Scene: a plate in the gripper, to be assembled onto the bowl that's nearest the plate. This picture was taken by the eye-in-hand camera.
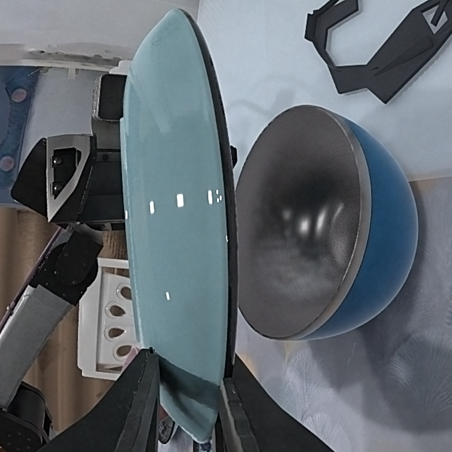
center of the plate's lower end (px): [175, 226]
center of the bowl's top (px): [276, 218]
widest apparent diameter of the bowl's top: 238 px
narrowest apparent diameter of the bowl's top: 129 px
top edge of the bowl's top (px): [291, 106]
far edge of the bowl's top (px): [230, 213]
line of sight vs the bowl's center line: 60 deg
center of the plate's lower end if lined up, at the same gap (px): [175, 201]
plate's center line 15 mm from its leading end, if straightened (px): [141, 222]
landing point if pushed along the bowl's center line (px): [279, 242]
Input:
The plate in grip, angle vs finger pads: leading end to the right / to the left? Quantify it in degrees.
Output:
right, 80 deg
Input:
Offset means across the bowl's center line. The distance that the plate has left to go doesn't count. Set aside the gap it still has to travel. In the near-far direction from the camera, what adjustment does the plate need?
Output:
Move it farther from the camera.
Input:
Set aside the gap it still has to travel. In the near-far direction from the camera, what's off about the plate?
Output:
It's too near the camera.
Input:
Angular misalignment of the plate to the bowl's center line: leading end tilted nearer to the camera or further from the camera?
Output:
nearer
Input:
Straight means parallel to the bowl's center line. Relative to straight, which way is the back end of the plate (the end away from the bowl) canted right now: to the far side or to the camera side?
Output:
Far side
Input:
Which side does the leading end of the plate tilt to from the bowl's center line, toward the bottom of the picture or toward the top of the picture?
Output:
up
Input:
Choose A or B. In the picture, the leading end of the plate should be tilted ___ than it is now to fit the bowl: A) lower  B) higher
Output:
A
